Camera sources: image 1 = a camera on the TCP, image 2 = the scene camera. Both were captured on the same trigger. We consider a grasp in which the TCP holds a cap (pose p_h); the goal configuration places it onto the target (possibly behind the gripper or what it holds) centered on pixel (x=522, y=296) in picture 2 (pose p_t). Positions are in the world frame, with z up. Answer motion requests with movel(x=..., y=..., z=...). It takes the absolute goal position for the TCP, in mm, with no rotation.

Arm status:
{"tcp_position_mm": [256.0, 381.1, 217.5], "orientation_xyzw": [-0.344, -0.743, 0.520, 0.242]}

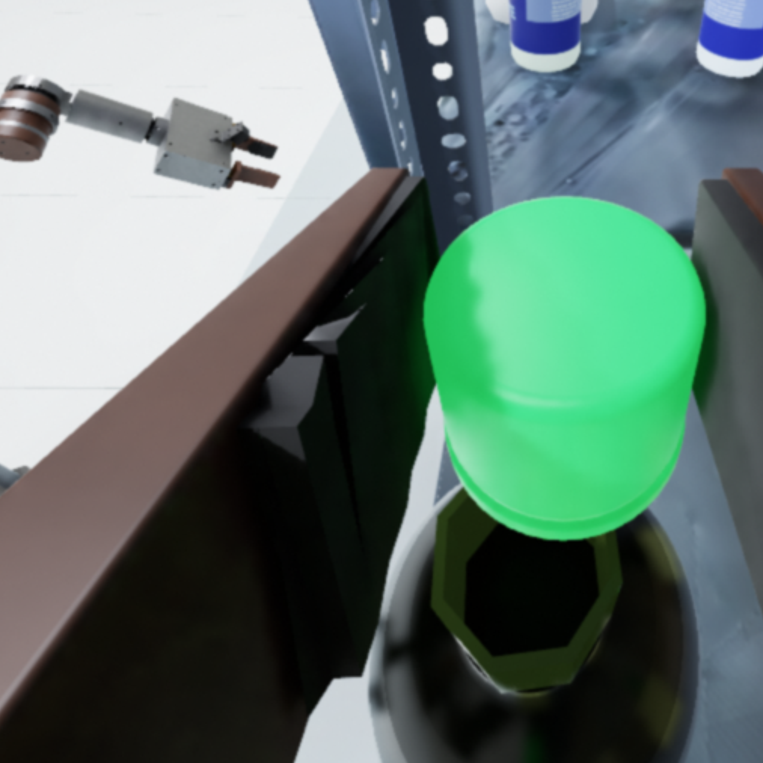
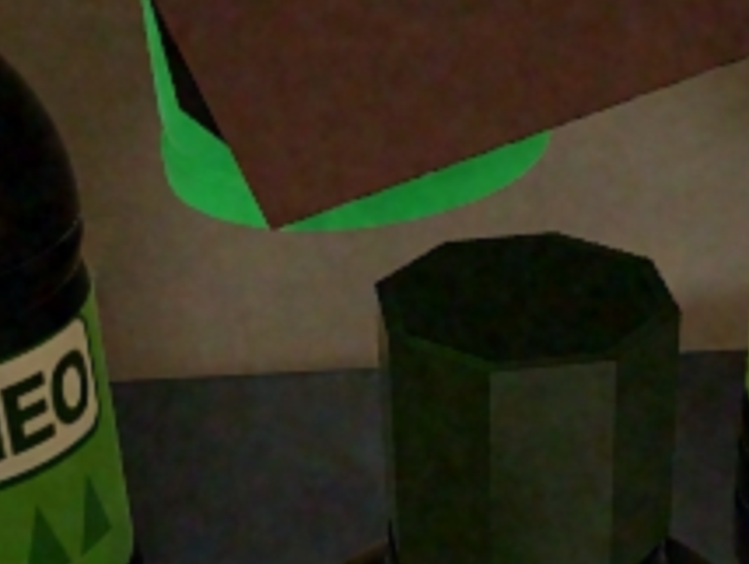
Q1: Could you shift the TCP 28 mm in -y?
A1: movel(x=256.0, y=353.1, z=217.5)

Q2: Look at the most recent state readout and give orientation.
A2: [-0.344, -0.743, 0.520, 0.242]
